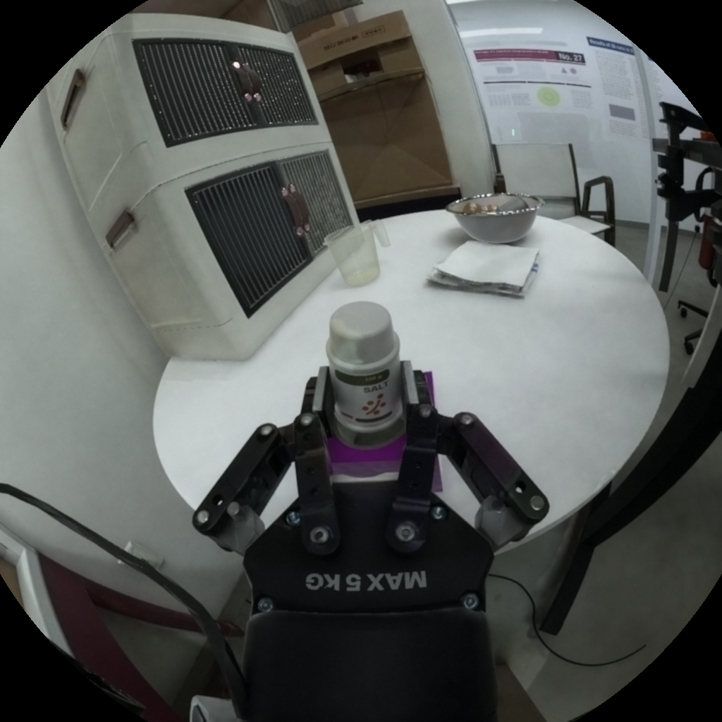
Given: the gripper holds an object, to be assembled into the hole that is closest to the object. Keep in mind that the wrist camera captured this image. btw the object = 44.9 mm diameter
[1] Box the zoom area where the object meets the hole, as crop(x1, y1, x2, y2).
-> crop(220, 270, 440, 490)
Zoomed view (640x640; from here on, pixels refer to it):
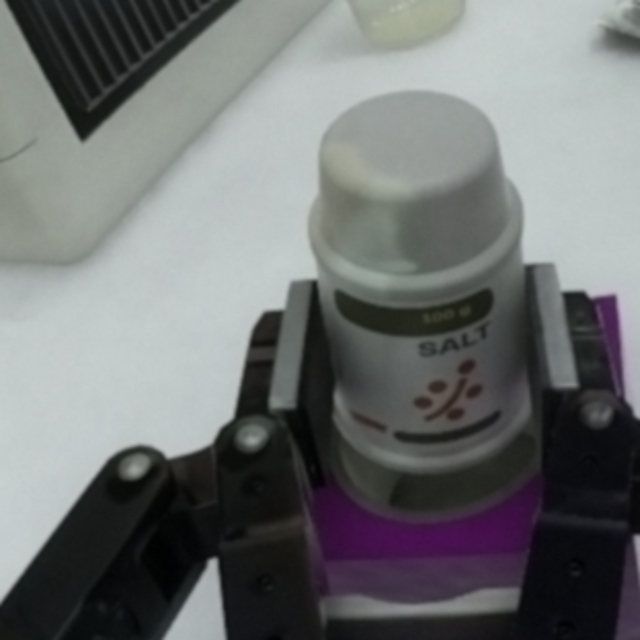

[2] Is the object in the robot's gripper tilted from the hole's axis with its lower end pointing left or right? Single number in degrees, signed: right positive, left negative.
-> -10

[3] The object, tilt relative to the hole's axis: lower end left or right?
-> left

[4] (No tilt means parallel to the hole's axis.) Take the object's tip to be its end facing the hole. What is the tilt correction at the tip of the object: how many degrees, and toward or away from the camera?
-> 7° toward the camera

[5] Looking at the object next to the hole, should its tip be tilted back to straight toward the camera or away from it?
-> Its tip should be tilted back toward the camera.

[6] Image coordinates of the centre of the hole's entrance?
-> (443, 418)

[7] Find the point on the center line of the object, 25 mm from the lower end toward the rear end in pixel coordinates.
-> (425, 310)

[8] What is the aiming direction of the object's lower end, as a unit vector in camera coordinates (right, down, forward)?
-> [0.08, 0.73, 0.68]

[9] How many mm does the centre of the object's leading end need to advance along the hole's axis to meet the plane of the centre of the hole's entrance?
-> 10 mm

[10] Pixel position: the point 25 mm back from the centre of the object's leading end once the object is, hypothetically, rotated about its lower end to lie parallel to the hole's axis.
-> (399, 307)

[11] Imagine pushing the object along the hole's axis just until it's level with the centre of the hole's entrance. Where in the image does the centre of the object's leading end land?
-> (443, 417)
